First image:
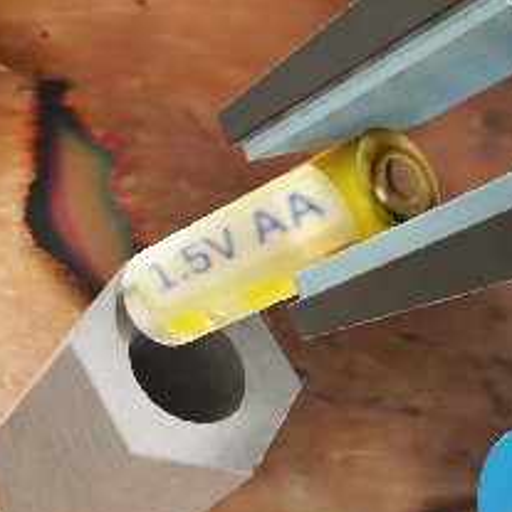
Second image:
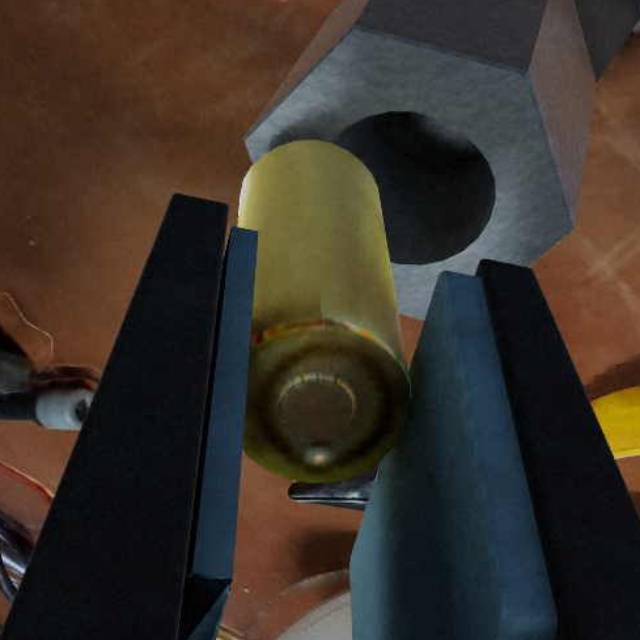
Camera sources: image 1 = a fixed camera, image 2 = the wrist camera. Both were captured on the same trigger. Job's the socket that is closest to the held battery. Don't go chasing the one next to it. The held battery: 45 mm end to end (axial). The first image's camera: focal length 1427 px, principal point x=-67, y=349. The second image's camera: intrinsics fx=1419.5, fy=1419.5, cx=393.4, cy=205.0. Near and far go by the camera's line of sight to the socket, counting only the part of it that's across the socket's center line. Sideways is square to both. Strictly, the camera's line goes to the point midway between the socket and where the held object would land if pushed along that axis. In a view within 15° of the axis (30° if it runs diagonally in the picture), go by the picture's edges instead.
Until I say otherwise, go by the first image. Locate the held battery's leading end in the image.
x=161, y=298
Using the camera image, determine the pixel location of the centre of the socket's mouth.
x=189, y=363
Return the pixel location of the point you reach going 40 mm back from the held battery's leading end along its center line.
x=372, y=194
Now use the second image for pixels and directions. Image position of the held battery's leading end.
x=309, y=196
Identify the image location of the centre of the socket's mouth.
x=406, y=185
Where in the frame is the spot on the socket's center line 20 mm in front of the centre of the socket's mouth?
x=369, y=276
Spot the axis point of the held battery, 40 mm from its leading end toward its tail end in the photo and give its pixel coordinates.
x=315, y=374
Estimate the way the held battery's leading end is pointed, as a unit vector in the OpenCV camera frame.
[-0.07, -0.35, 0.93]
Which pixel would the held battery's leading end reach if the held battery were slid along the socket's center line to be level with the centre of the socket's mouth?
x=319, y=178
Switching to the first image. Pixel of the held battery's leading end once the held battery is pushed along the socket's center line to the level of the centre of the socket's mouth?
x=148, y=313
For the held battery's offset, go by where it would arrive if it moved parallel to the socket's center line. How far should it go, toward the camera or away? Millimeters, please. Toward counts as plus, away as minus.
+2 mm
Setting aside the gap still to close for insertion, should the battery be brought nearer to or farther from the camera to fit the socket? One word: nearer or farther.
nearer
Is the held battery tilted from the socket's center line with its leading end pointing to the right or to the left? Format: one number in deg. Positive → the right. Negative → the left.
-15
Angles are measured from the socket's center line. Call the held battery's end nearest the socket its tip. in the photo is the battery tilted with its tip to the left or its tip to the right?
left
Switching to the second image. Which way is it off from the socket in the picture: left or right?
Left
